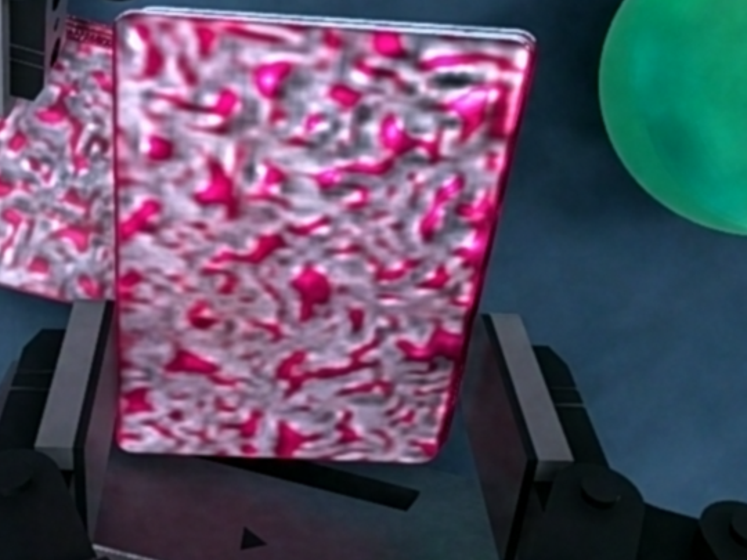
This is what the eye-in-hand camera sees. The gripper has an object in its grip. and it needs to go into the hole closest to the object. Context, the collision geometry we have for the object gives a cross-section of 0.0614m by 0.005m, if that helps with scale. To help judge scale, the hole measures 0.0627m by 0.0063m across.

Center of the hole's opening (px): (263, 462)
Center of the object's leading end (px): (285, 453)
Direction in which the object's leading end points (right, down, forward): [-0.09, 0.83, 0.55]
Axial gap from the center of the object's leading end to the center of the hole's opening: 5.6 mm
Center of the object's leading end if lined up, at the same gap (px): (270, 441)
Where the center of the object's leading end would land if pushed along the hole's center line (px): (277, 474)
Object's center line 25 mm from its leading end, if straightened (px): (320, 351)

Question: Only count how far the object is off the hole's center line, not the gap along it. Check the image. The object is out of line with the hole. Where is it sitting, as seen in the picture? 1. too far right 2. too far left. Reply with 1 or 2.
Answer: 1

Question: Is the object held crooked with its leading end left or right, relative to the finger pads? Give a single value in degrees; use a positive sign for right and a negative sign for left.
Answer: -1

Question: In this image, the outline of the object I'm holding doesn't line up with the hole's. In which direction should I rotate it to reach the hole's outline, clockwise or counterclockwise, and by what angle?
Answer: Clockwise, 7°.

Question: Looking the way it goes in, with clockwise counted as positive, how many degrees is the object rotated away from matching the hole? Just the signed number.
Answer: -7

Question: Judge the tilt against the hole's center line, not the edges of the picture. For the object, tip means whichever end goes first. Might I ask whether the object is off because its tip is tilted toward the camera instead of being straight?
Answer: No

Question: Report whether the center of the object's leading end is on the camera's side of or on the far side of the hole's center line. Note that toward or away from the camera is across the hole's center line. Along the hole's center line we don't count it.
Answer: Camera's side
